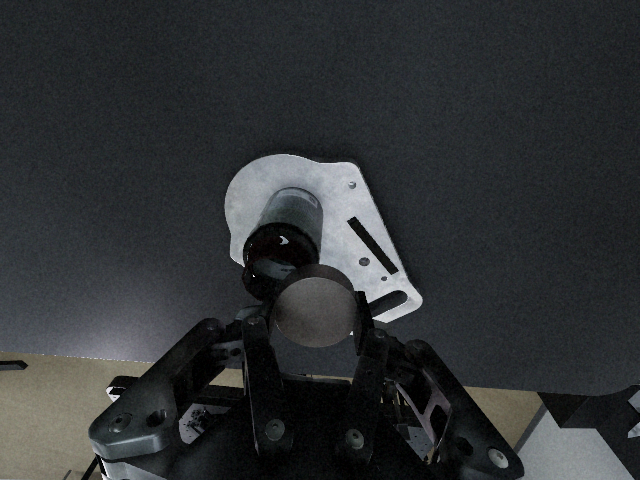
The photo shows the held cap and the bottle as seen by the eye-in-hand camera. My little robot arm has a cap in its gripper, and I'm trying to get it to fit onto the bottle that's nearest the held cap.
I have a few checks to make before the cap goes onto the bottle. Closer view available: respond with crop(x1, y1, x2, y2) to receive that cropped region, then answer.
crop(180, 160, 430, 410)
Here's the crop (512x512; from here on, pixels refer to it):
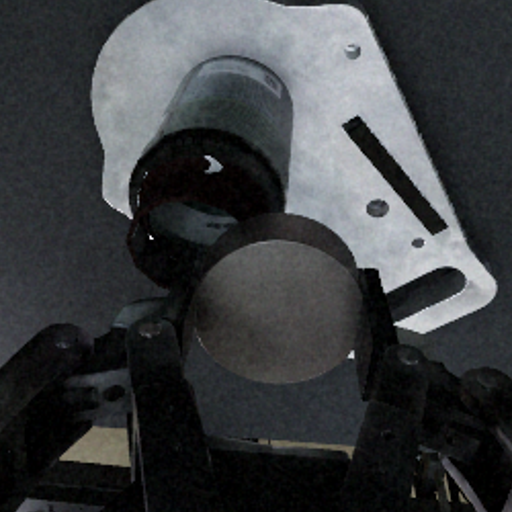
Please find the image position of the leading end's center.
(279,283)
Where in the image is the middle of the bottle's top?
(193,250)
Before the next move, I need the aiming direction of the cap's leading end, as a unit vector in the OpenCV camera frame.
[0.00, -0.36, 0.93]
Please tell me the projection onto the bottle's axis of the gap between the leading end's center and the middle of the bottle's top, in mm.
10
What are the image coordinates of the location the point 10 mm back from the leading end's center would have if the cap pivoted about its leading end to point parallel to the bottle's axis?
(278,305)
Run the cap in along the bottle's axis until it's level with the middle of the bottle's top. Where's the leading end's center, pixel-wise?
(281,264)
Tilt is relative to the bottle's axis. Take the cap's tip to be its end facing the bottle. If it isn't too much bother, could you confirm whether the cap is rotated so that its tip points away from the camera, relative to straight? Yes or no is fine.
Yes
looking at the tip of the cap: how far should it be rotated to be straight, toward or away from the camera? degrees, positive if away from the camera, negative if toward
-11.7°
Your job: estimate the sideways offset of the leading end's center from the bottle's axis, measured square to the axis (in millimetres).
32
